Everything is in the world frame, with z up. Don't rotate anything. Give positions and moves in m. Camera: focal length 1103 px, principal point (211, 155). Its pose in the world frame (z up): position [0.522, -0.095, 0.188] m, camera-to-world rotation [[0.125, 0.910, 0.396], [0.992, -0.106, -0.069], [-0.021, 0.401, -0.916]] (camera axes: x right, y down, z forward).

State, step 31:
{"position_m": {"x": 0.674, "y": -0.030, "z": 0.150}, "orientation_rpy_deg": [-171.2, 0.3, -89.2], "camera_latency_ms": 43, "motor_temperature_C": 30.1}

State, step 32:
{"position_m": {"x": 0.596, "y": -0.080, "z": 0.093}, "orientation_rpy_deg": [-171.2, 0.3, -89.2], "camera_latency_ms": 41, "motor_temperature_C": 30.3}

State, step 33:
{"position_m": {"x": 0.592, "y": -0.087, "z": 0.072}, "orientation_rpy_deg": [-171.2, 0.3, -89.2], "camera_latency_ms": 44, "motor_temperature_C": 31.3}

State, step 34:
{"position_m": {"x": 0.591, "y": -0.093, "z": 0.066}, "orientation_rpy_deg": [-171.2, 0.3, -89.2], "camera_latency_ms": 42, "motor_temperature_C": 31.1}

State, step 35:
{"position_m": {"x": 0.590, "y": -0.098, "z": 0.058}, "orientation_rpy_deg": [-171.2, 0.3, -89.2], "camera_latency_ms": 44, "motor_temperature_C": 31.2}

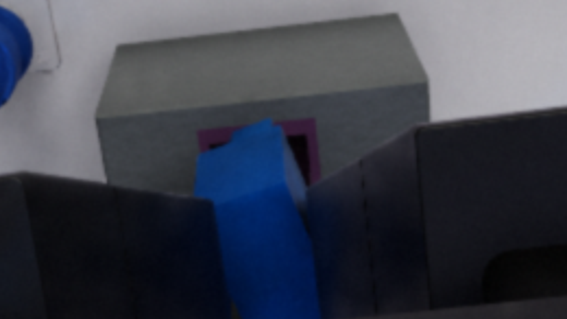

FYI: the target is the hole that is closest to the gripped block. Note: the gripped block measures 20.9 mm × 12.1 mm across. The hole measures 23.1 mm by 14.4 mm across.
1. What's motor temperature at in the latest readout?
31.2 C
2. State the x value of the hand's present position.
0.590 m
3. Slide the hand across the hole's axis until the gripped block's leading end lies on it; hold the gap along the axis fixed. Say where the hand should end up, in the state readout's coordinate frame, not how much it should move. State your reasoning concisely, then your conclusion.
Now at {"x": 0.590, "y": -0.098, "z": 0.058}
Move by {"x": 0.007, "y": -0.001, "z": 0.000}
x: 0.590 + 0.007 = 0.597
y: -0.098 - 0.001 = -0.099
z: 0.058 + 0.000 = 0.058
Answer: {"x": 0.597, "y": -0.099, "z": 0.058}
